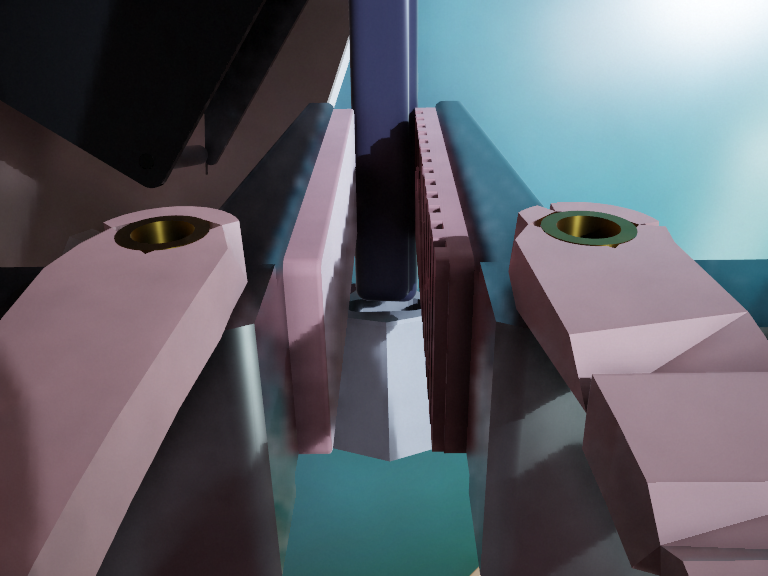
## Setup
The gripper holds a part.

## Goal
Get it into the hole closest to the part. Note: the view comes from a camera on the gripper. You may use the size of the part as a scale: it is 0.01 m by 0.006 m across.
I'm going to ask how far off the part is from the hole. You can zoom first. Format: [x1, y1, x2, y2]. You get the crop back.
[250, 100, 540, 390]
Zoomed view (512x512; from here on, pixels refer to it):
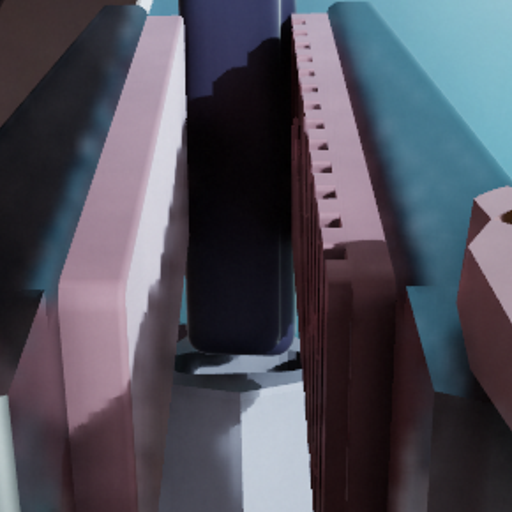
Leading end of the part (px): [242, 350]
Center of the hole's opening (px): [239, 361]
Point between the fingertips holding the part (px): [238, 130]
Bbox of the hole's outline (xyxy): [171, 349, 307, 374]
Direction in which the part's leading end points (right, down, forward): [0.01, 0.96, 0.29]
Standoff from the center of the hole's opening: 0.16 cm
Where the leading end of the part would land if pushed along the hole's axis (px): [242, 367]

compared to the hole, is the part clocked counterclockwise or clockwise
clockwise

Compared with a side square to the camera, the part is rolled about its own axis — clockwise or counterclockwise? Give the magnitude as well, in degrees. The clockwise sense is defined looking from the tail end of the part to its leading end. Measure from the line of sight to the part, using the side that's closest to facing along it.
Clockwise, 7.7°

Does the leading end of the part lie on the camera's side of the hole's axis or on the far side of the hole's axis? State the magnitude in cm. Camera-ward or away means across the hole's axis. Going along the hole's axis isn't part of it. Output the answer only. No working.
Camera's side, 0.23 cm

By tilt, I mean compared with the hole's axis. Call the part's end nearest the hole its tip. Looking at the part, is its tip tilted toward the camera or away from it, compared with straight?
away

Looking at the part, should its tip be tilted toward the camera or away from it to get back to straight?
toward
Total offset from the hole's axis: 0.24 cm
